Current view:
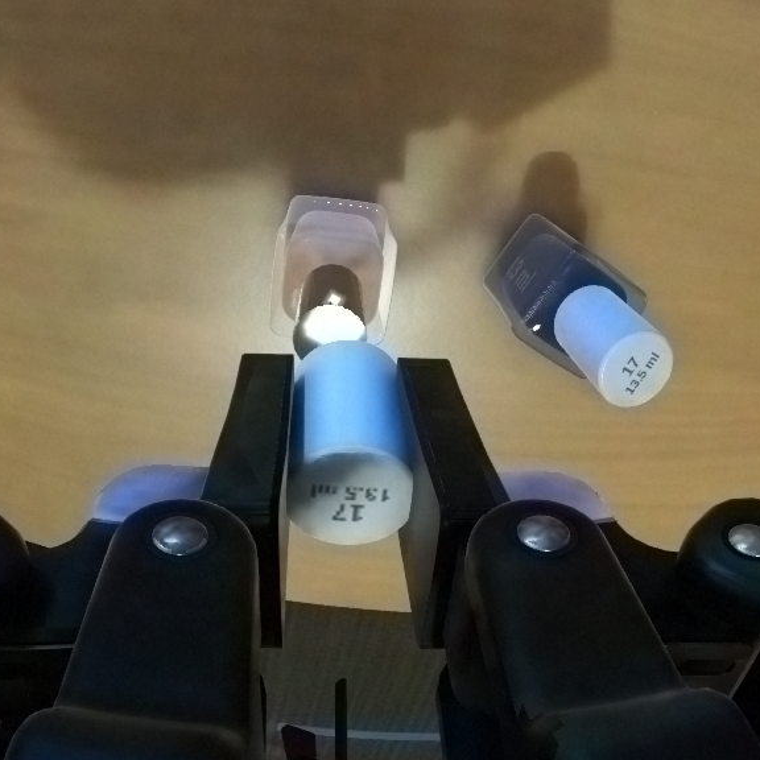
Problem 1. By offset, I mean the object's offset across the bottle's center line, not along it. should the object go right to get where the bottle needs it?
no
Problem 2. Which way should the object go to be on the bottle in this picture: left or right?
left
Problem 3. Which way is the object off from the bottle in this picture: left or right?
right
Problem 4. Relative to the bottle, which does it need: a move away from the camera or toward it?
toward
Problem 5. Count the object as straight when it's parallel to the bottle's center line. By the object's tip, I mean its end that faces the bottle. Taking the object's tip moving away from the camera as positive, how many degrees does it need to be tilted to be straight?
3.0°
